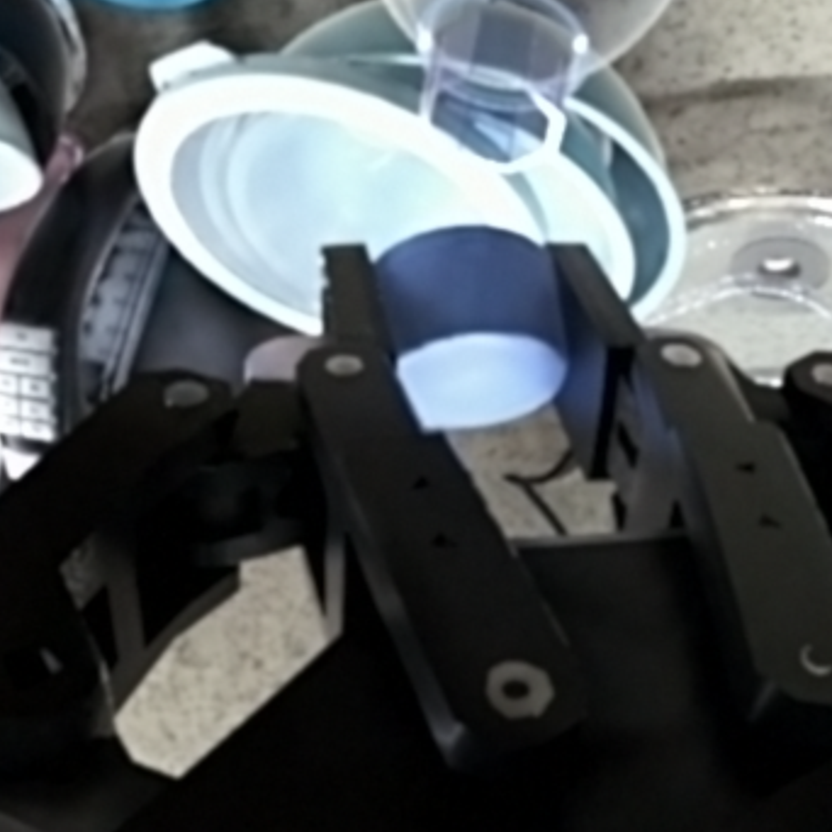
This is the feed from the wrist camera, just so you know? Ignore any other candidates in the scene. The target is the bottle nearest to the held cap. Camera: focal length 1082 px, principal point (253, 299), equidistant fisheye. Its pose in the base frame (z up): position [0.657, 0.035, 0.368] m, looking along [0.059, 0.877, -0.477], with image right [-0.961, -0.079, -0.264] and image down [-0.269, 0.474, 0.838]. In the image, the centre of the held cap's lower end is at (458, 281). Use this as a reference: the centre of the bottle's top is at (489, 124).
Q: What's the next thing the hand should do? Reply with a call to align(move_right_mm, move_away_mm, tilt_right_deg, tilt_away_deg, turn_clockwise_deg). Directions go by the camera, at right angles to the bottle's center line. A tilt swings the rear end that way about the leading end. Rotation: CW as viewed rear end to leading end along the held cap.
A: align(0.2, -8.1, -16, 3, 0)

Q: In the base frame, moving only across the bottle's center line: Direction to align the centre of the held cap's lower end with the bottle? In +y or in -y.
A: -y

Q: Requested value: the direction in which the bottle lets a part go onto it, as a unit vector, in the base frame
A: [0.00, 0.00, -1.00]

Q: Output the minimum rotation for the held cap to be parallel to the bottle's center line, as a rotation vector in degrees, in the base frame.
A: [-5, 15, 0]
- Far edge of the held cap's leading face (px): (449, 332)
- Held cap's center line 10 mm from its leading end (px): (465, 335)
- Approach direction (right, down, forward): [0.26, -0.84, 0.48]
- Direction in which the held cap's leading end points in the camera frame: [0.00, -0.83, 0.56]

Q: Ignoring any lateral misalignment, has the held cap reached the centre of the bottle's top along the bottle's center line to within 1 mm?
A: No
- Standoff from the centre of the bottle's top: 26 mm
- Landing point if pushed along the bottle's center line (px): (482, 154)
